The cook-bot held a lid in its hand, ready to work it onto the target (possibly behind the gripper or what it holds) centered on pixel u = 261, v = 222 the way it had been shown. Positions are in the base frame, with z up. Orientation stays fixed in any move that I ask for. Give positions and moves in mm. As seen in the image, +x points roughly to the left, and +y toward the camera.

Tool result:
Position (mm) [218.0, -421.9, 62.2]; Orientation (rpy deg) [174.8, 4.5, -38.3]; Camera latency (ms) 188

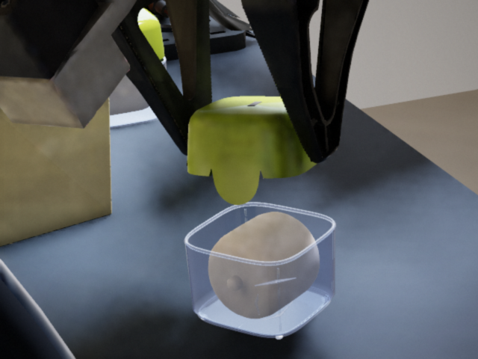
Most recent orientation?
[174.8, 4.5, -38.3]

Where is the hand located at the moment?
[218.0, -421.9, 62.2]
